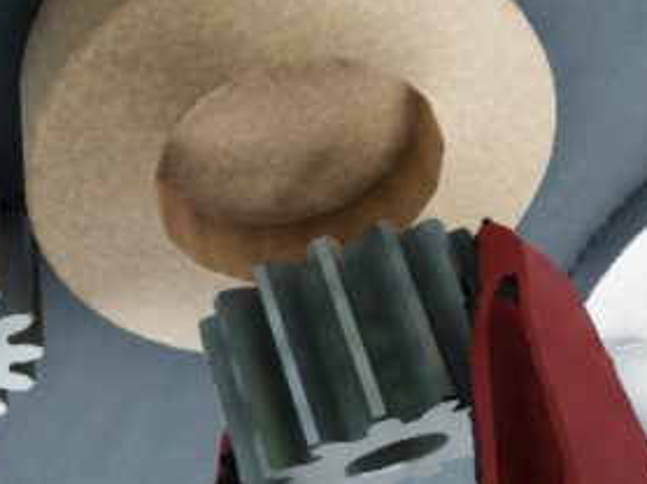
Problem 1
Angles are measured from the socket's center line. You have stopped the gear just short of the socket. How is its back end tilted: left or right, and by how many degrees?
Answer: Right, 2°

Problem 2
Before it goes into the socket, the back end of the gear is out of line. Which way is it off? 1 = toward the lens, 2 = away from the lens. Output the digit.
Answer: 2

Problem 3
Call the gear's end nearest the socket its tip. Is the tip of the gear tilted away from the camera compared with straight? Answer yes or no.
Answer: no
